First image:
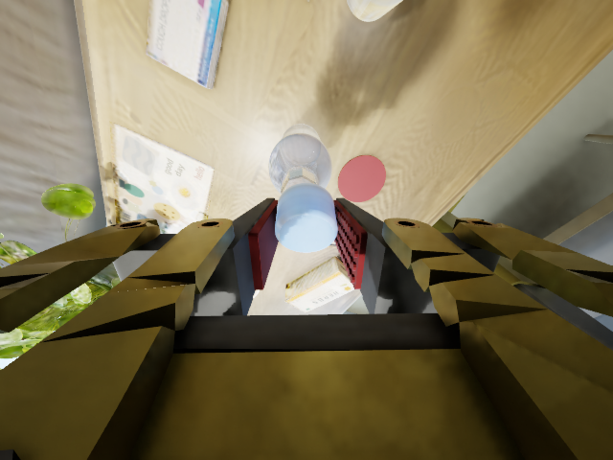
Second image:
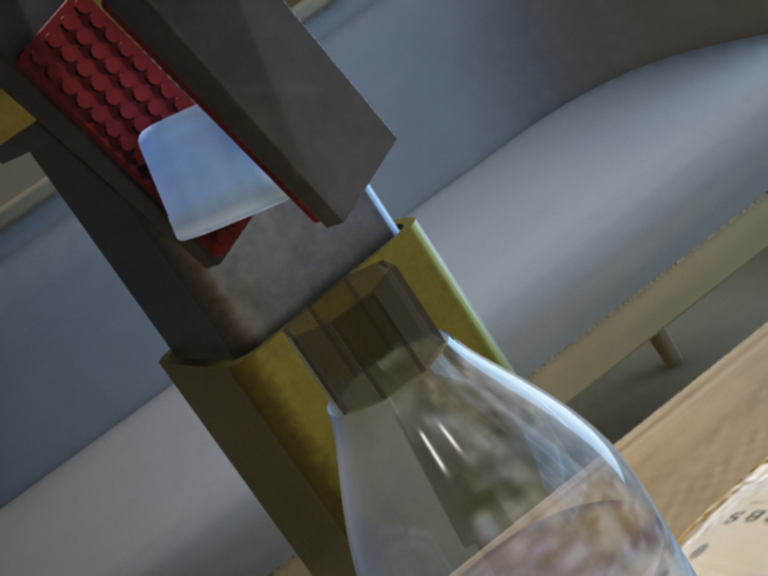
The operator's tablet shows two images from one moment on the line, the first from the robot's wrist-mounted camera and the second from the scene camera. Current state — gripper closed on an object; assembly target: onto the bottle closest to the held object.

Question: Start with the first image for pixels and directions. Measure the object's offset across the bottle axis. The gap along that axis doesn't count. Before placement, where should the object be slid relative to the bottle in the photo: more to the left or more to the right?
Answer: It should be slid more to the left.
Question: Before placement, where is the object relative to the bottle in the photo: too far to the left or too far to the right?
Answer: It's too far to the right.
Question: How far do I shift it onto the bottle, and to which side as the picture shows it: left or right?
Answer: 4 mm to the left
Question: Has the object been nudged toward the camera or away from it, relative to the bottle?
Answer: Toward it
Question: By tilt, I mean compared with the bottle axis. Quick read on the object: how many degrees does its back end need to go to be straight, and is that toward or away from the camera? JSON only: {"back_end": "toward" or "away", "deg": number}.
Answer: {"back_end": "toward", "deg": 13.4}
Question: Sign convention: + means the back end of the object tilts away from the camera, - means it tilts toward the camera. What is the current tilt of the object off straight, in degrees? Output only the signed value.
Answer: +13.4
